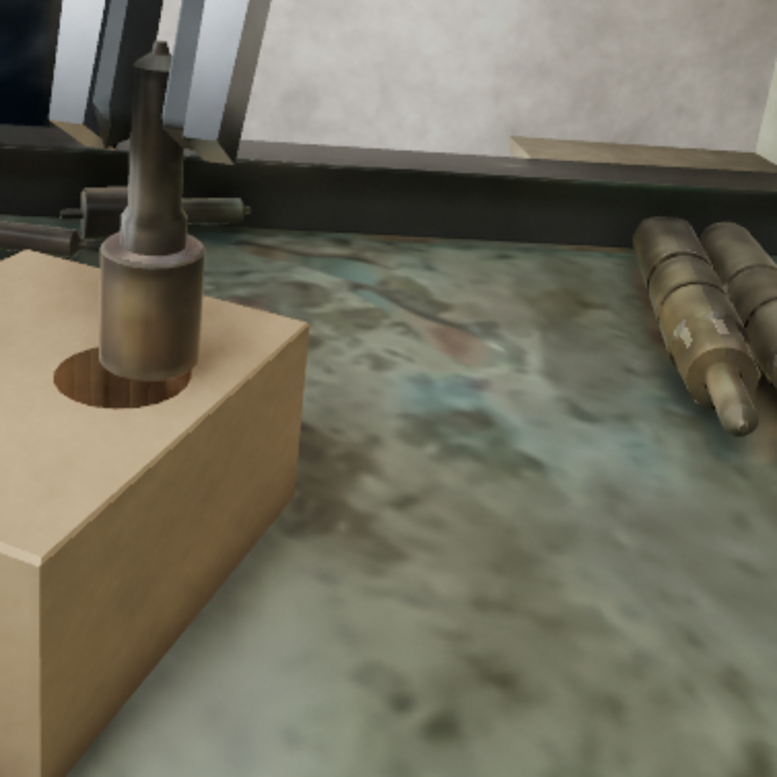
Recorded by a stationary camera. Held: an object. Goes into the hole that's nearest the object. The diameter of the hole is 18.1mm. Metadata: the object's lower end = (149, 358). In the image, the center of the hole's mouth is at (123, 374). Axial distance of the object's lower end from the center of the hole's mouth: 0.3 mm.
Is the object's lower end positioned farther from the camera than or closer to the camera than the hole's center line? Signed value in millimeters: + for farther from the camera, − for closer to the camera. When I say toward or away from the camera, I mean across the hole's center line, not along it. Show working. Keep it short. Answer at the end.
Bottom at (149, 358), hole at (123, 374)
Gap along the axis ≈ 0.3 mm
Pushed straight in, it lands at (149, 360)
Its miss has a component of 14.3 px farther from the camera
Scale that way ≈ 3.44 px/mm
Offset = 14.3 / 3.44 = 4.2 mm
So: 4.2
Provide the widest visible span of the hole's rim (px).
137 px
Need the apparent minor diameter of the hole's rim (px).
64 px
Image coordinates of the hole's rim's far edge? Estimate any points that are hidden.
(124, 344)
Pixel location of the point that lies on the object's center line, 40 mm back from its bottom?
(159, 80)
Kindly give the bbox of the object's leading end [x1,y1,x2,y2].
[98, 335, 199, 383]
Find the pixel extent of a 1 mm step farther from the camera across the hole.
3.6
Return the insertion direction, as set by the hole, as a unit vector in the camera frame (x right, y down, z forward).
[-0.11, 0.94, 0.32]
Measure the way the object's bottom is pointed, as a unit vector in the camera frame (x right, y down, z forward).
[-0.11, 0.94, 0.33]
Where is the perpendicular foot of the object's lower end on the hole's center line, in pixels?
(123, 372)
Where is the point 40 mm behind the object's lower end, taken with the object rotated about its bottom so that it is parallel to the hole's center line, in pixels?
(159, 79)
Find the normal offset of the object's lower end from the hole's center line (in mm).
5.4 mm
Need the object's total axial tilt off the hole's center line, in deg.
1 degree
